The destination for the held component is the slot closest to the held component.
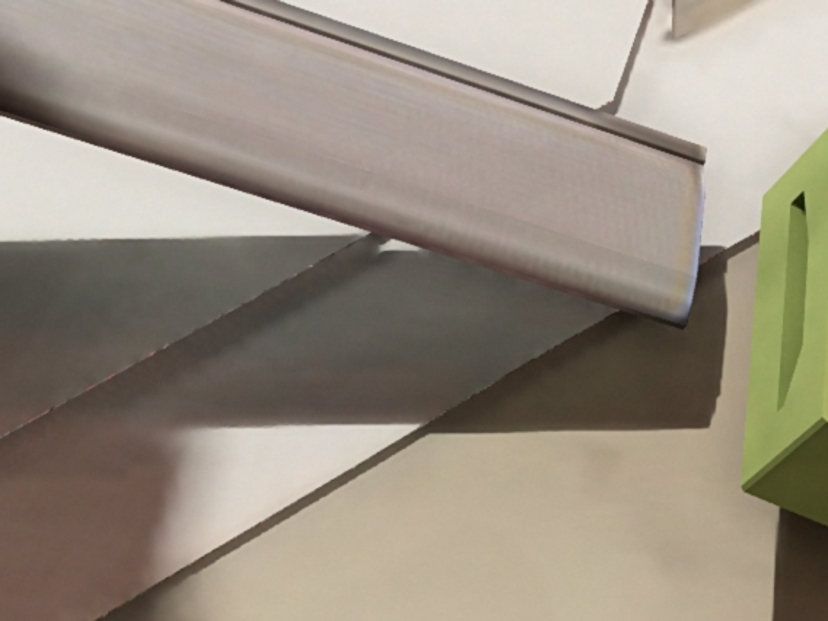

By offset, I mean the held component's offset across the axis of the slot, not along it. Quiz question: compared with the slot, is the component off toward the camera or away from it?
Away from it

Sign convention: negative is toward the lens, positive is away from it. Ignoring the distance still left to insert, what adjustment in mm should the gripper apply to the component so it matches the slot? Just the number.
-30.0

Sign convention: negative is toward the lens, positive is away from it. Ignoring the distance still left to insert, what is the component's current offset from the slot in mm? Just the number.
30.0

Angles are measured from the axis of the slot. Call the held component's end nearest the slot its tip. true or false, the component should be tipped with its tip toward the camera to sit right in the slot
false

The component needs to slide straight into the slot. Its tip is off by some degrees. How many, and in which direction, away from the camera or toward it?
6.6 degrees, toward the camera.

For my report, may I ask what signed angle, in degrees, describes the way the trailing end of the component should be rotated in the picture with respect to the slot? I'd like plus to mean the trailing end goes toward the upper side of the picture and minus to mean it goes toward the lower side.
+6.4°

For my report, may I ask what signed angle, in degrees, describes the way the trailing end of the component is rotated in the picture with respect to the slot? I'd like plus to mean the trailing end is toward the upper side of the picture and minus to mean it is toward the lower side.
-6.4°

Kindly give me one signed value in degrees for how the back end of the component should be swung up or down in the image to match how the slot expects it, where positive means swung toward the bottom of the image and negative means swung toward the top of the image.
-6.4°

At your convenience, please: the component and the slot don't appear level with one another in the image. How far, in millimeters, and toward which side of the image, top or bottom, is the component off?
Toward the top, 1.7 mm

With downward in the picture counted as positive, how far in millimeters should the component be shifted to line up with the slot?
+1.7 mm
